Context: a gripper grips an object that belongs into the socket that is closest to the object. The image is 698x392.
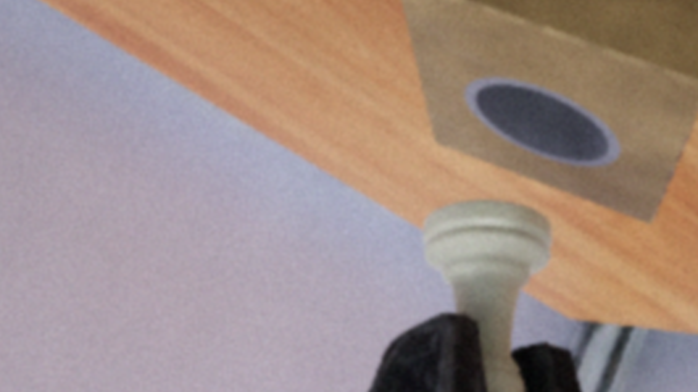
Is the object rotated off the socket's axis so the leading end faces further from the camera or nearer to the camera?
Further
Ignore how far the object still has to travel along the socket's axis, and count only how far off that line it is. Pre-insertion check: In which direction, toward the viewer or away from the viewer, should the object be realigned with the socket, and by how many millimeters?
Away from the viewer, 6 mm
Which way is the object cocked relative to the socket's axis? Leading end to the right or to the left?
Left
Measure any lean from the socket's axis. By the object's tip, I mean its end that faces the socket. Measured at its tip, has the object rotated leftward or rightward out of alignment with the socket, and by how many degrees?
Leftward, 20°
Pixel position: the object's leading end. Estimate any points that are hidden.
[487, 224]
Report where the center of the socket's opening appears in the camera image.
[541, 124]
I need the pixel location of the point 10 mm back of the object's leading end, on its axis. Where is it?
[485, 292]
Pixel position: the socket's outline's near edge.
[553, 97]
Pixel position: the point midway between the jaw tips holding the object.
[439, 359]
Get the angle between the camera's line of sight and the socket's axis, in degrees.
68
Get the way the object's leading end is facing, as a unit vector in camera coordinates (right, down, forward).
[0.04, -0.94, 0.34]
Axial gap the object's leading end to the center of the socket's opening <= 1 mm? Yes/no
No
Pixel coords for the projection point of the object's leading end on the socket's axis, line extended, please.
[491, 237]
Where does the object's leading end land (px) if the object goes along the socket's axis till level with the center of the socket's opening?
[539, 107]
